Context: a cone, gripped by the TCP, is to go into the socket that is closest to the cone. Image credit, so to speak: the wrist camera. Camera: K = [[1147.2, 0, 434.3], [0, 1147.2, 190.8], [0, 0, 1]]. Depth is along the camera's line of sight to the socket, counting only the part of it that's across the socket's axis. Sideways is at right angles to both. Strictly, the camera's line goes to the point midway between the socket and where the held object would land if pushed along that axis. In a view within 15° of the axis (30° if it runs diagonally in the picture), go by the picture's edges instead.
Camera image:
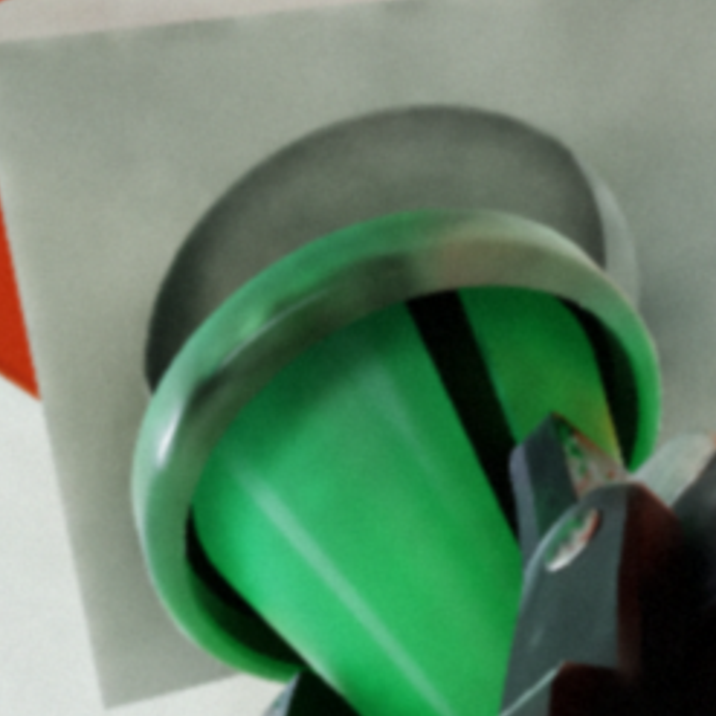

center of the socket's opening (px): (407, 347)
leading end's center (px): (398, 437)
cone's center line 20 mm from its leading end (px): (457, 542)
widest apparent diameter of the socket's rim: 516 px
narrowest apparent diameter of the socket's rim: 423 px
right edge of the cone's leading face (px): (620, 309)
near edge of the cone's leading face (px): (297, 246)
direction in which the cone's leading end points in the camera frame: [-0.38, -0.46, 0.81]
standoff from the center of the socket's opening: 9.6 mm
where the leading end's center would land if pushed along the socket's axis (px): (379, 398)
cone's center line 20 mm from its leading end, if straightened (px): (444, 534)
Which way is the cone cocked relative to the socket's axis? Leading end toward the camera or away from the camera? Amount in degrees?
6° toward
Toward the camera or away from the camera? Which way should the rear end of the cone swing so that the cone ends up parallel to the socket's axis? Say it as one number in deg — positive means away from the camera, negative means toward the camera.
-6
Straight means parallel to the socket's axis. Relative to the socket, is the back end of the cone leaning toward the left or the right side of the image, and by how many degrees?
Toward the right side, 2 degrees
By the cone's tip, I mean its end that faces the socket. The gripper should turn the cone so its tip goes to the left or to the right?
So the tip goes to the right.
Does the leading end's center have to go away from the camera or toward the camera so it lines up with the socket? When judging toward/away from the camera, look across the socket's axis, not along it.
toward
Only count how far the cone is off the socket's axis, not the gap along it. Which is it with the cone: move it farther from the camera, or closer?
Move it closer to the camera, 5.5 mm.
